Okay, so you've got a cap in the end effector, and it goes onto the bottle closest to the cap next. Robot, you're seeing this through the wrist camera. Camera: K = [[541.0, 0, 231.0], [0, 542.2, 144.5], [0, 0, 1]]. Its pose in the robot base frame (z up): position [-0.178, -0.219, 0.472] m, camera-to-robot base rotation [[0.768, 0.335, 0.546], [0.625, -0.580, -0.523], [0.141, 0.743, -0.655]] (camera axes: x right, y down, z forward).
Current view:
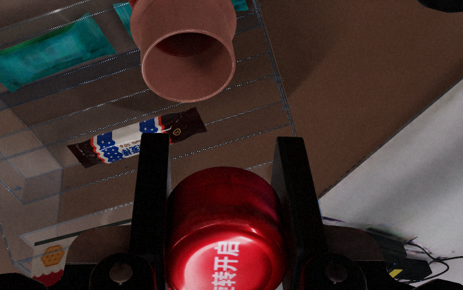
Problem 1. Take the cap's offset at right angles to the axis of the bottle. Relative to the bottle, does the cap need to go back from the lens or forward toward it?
Forward toward the lens, 20.6 mm.
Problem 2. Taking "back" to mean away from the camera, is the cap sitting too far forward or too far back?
too far back
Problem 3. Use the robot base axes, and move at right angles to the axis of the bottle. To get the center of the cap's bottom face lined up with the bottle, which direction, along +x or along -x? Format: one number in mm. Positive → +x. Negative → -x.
-16.3
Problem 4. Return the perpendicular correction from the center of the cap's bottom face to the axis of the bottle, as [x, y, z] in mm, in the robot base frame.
[-16.3, 13.0, 0.0]
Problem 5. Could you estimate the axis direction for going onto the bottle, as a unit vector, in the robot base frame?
[0.00, 0.00, -1.00]
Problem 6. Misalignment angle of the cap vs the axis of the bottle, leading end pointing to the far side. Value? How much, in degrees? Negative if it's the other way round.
15
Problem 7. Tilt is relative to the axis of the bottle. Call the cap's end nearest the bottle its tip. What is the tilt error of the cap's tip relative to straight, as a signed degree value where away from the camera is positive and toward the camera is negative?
+15°
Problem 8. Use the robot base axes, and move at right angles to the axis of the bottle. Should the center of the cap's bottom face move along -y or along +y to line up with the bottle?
+y
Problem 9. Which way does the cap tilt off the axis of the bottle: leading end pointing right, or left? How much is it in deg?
Right, 5 deg
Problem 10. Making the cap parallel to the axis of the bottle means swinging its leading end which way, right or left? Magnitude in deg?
Left, 5 deg
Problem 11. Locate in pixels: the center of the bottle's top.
[189, 68]
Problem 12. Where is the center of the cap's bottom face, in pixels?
[223, 212]
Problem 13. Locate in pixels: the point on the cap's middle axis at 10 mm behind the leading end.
[224, 241]
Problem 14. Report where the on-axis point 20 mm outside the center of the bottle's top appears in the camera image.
[197, 127]
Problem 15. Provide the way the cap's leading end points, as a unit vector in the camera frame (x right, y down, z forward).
[-0.03, -0.55, 0.83]
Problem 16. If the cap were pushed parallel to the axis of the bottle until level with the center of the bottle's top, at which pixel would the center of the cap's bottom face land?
[209, 123]
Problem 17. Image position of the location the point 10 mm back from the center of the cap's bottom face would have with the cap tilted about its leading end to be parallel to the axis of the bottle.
[229, 248]
